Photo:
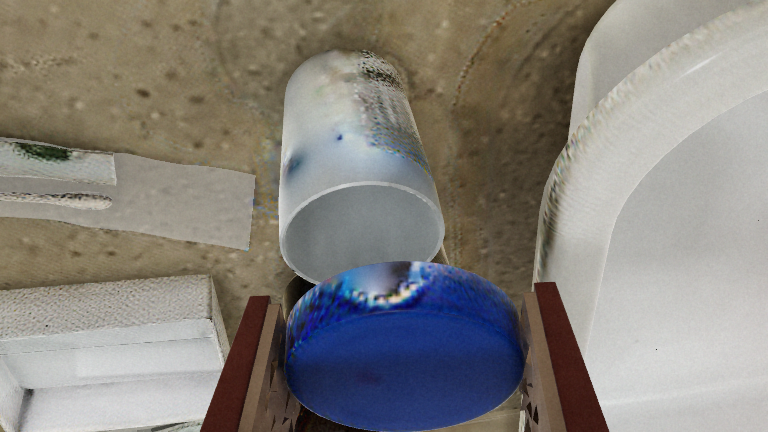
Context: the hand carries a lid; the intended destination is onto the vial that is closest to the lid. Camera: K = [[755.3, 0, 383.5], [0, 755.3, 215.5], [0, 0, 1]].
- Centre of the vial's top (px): (363, 241)
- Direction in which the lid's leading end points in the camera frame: [-0.01, -0.74, 0.67]
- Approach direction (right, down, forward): [-0.12, -0.73, 0.67]
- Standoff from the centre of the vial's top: 34.4 mm
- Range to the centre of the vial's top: 16.6 cm
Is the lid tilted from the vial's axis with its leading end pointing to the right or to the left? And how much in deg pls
Right, 6°
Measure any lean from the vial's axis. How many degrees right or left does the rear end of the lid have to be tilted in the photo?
6° right.
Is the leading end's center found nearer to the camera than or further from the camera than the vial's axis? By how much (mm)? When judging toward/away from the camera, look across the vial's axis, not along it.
Nearer, 15.1 mm
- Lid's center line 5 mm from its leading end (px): (403, 356)
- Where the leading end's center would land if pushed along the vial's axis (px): (380, 190)
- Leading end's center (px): (402, 331)
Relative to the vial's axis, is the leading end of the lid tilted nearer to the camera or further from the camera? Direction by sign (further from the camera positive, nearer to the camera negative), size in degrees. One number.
0
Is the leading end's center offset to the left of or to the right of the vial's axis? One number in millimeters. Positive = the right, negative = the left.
5.2
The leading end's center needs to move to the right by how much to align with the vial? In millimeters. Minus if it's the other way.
-5.2
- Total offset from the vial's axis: 15.9 mm
